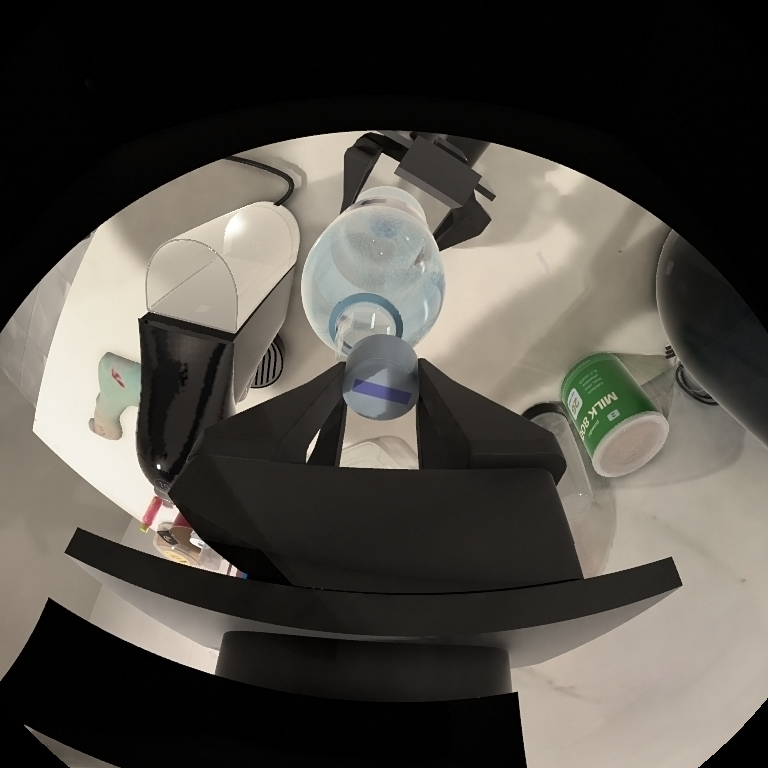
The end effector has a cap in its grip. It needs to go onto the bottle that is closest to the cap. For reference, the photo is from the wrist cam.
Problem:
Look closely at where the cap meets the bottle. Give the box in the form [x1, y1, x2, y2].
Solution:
[280, 290, 470, 480]
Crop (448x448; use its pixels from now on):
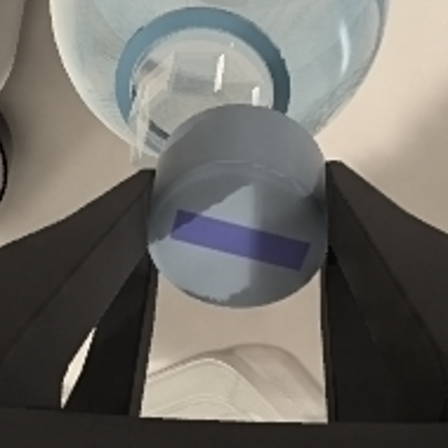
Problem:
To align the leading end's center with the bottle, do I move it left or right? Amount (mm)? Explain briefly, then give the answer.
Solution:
Leading end at [241, 180], bottle at [192, 144]
Gap along the axis ≈ 2.9 mm
Pushed straight on, it lands at [242, 170]
Its miss has a component of 53.0 px right
Scale that way ≈ 5.97 px/mm
Offset = 53.0 / 5.97 = 8.9 mm
Final answer: left, 8.9 mm
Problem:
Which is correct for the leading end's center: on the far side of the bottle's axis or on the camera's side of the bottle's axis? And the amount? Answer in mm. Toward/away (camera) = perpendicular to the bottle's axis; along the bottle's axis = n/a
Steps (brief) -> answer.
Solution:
Leading end at [241, 180], bottle at [192, 144]
Gap along the axis ≈ 2.9 mm
Pushed straight on, it lands at [242, 170]
Its miss has a component of 19.7 px away from the camera
Scale that way ≈ 5.01 px/mm
Offset = 19.7 / 5.01 = 3.9 mm
Final answer: far side, 3.9 mm
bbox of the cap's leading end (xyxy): [156, 104, 327, 247]
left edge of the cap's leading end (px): [156, 169]
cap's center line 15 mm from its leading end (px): [237, 233]
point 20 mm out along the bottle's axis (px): [179, 216]
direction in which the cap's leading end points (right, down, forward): [0.04, -0.58, 0.81]
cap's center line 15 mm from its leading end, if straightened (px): [237, 235]
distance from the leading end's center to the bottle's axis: 9.7 mm
